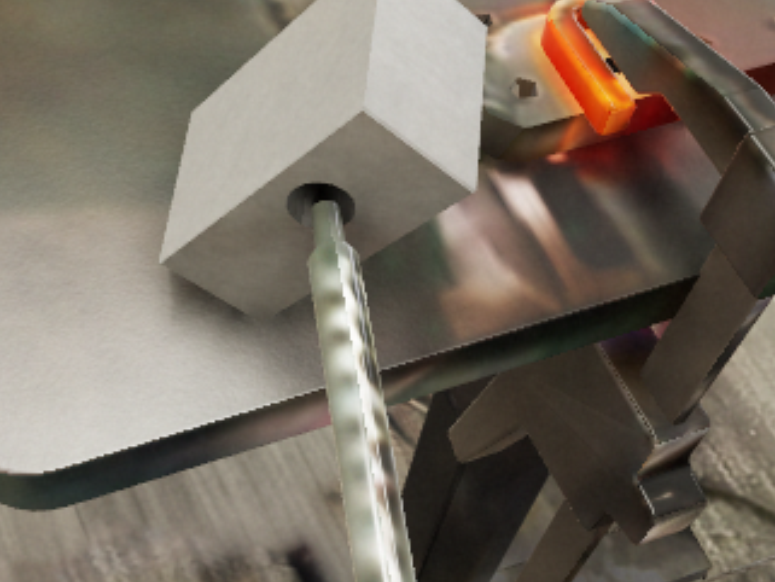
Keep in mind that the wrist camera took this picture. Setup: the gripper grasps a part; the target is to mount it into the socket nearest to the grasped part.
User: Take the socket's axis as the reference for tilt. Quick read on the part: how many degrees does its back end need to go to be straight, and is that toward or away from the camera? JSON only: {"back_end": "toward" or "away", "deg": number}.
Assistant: {"back_end": "away", "deg": 2.7}
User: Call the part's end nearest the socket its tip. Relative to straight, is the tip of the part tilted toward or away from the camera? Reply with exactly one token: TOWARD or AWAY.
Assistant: AWAY
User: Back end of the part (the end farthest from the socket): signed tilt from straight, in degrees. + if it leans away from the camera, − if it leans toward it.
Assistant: -2.7°
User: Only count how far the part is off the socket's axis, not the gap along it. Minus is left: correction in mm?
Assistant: -1.0 mm
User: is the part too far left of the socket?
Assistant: no
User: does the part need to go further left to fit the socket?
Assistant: yes
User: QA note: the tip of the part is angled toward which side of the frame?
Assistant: Left
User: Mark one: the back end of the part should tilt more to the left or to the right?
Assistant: left
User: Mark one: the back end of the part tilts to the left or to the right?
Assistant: right
